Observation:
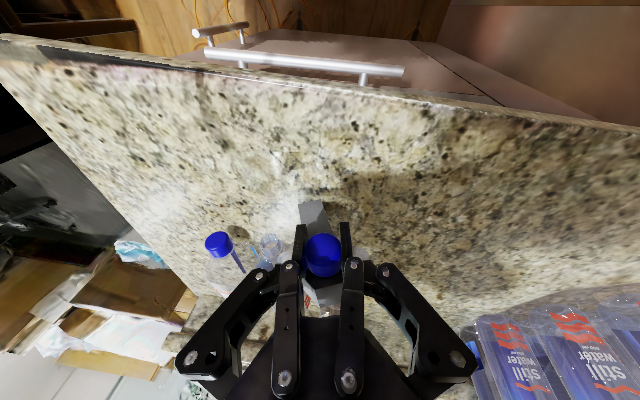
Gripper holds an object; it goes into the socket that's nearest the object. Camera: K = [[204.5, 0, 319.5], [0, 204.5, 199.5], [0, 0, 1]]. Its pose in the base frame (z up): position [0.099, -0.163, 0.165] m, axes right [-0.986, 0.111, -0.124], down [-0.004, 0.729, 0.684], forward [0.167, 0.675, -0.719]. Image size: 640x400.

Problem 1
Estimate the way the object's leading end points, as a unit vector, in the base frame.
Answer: [0.01, 1.00, -0.03]

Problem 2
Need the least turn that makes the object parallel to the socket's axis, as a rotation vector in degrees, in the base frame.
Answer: [2, 0, 0]

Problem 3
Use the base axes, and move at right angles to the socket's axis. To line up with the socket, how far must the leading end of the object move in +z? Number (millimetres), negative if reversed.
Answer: -1.4

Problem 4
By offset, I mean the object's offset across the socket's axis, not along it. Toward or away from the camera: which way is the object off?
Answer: Toward the camera

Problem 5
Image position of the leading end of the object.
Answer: [325, 260]

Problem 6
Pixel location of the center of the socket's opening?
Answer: [324, 259]

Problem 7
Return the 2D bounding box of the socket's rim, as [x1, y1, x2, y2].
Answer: [305, 243, 344, 278]

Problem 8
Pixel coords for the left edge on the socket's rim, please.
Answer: [305, 263]

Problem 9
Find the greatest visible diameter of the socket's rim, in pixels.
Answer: 39

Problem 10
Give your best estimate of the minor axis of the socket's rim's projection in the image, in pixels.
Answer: 35

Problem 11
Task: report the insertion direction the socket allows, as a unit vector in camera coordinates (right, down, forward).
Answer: [0.11, 0.73, 0.68]

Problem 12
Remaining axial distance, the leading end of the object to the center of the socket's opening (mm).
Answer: 1.9 mm

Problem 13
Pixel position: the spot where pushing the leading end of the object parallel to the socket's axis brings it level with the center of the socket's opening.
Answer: [325, 261]
